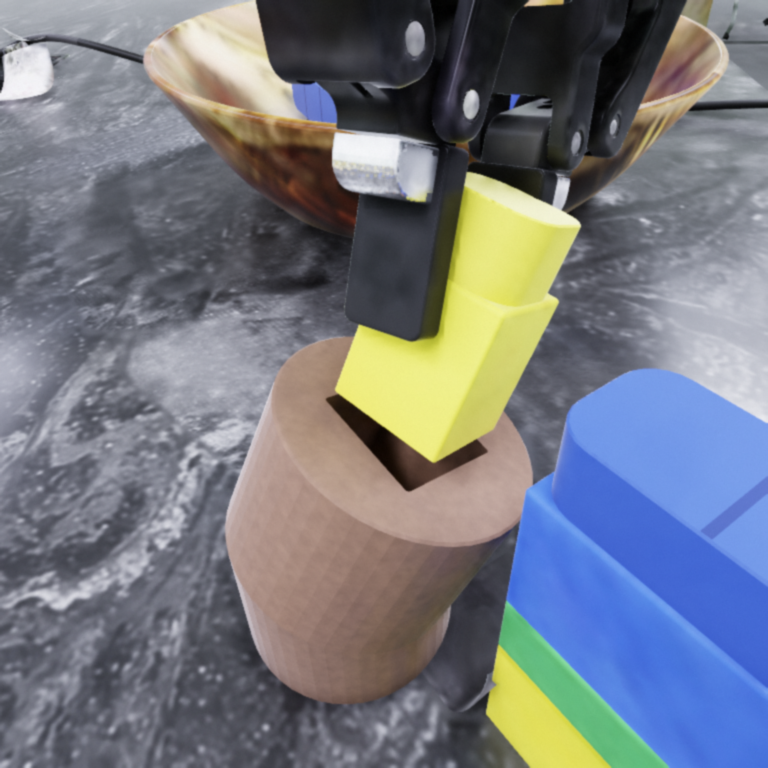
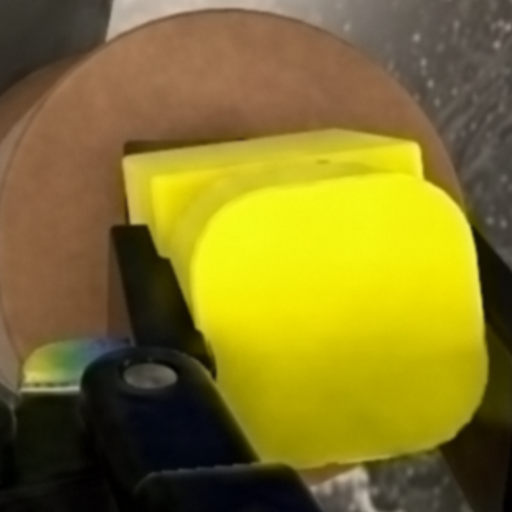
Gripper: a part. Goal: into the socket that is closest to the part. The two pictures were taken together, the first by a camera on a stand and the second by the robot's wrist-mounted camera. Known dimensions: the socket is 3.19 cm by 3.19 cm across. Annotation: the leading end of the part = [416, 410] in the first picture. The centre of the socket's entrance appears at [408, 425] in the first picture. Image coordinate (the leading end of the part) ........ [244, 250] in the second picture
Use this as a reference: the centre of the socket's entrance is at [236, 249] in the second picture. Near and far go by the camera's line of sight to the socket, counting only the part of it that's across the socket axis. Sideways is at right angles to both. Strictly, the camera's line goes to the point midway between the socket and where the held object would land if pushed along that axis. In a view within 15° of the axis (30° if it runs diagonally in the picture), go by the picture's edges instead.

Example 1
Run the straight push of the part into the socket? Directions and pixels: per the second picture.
Not yet. Tilt the part's rear end 8° up in the image and 7° away from the camera, pivoting on its leading end. Turn it 6° clockwise, as seen from its rear end. Then push it straight in.
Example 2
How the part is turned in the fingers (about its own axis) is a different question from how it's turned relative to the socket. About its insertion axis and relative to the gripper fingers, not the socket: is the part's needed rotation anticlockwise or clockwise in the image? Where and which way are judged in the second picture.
clockwise
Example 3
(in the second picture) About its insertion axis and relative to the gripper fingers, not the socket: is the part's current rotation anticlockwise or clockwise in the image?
anticlockwise
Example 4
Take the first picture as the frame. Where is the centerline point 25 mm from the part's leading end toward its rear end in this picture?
[455, 323]
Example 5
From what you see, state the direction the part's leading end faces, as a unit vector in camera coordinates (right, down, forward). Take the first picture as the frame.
[-0.34, 0.83, 0.44]
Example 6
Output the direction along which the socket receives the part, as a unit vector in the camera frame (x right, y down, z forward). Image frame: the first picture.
[-0.36, 0.72, 0.59]
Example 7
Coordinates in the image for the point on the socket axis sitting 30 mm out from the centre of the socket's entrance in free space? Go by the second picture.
[302, 242]
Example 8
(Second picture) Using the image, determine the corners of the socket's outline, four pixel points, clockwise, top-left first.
[123, 140], [337, 137], [349, 357], [131, 364]
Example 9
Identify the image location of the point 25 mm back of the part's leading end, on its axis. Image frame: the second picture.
[279, 276]
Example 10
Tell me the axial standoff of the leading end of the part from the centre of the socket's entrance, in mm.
5.1
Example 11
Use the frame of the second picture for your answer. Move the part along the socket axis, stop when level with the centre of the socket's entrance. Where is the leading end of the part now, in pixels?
[234, 251]
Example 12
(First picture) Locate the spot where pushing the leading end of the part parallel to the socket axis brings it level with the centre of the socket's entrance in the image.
[408, 424]
